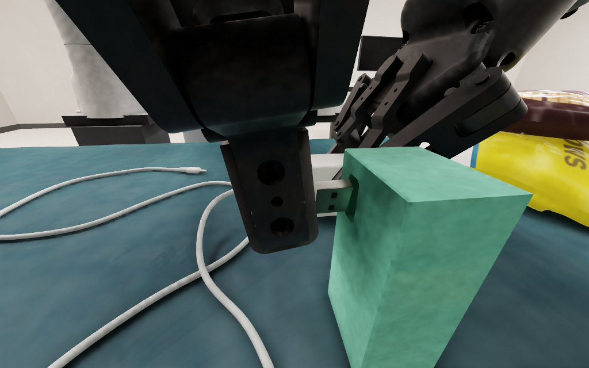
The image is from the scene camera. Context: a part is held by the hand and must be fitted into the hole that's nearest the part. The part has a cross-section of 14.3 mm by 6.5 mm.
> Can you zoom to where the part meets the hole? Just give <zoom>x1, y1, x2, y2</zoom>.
<zoom>300, 130, 400, 230</zoom>
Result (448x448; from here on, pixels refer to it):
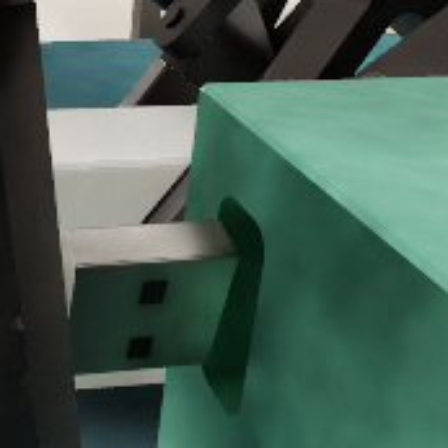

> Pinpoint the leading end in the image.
[211, 293]

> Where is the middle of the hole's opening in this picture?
[229, 307]

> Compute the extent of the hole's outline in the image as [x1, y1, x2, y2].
[197, 185, 268, 429]

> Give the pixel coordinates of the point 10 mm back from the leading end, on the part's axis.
[86, 303]

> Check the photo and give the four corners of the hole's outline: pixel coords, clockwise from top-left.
[222, 185], [268, 233], [236, 429], [197, 367]

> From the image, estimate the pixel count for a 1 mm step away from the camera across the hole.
5.2

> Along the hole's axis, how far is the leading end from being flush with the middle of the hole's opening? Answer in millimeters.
0 mm

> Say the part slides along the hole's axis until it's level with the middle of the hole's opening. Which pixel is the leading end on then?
[215, 293]

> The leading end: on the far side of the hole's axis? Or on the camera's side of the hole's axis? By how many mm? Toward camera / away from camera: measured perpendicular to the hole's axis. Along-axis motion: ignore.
Far side, 3 mm

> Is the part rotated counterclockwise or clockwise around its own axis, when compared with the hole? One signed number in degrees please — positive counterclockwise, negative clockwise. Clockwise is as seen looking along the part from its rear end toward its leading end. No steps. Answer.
-15
